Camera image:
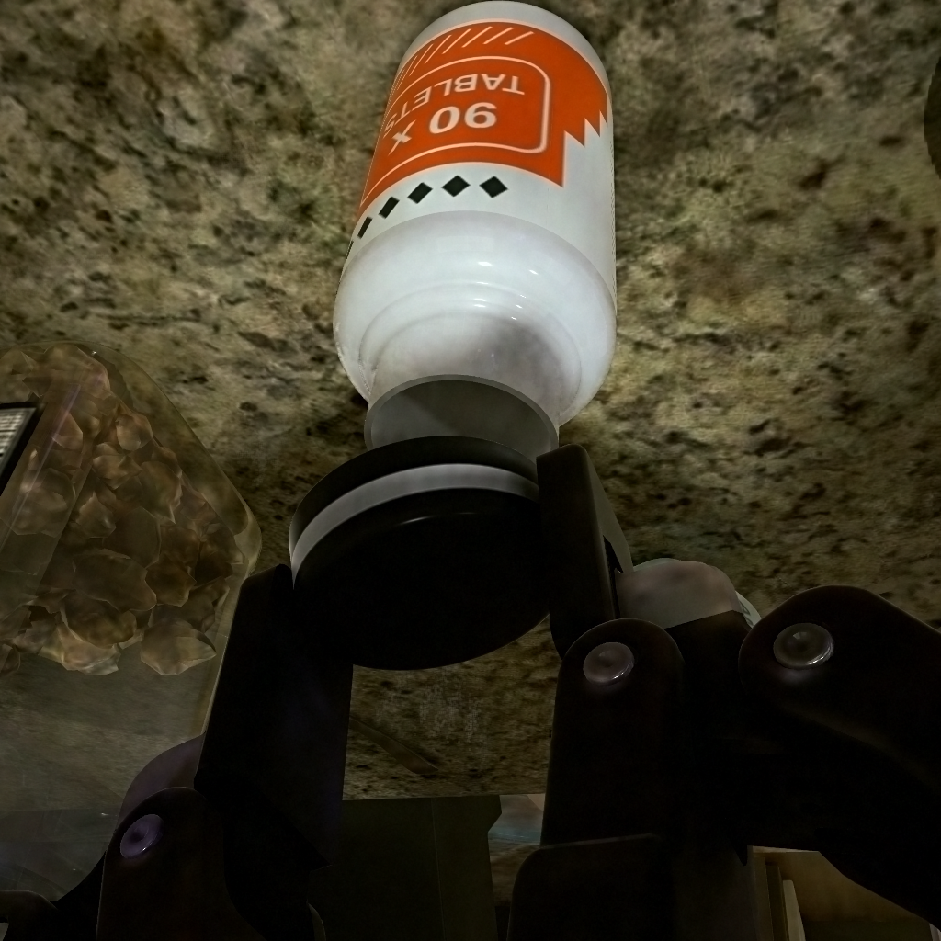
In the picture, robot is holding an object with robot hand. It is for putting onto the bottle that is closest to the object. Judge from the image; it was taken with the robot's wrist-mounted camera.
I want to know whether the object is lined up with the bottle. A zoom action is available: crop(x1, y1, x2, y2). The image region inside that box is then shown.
crop(240, 280, 640, 680)
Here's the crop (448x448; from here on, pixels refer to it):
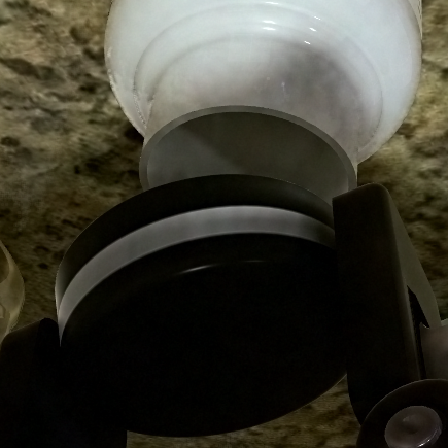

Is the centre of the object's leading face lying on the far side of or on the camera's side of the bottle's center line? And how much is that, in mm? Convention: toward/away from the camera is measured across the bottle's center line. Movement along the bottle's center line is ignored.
1.0 mm to the far side

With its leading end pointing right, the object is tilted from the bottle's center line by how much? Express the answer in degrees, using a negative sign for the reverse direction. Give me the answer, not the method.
-16.2

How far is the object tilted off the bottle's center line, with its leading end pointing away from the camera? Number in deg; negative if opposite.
3.2

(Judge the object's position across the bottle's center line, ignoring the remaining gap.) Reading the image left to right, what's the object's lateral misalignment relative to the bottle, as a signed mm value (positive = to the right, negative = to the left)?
-4.2 mm

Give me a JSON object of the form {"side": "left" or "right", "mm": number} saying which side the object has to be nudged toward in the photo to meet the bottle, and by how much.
{"side": "right", "mm": 4.2}

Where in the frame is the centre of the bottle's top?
(247, 183)

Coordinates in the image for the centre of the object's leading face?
(205, 274)

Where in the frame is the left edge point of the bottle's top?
(137, 168)

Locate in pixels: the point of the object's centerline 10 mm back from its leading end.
(218, 334)

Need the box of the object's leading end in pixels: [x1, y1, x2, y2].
[55, 171, 348, 358]

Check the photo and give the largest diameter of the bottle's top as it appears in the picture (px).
219

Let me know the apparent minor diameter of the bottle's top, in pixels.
142

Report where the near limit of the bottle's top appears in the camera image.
(259, 106)

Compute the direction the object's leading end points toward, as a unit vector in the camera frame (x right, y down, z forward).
[-0.20, -0.75, 0.64]

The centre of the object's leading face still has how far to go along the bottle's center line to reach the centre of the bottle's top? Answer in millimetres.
16.2 mm

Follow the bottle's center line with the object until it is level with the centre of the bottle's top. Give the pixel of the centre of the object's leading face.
(218, 183)
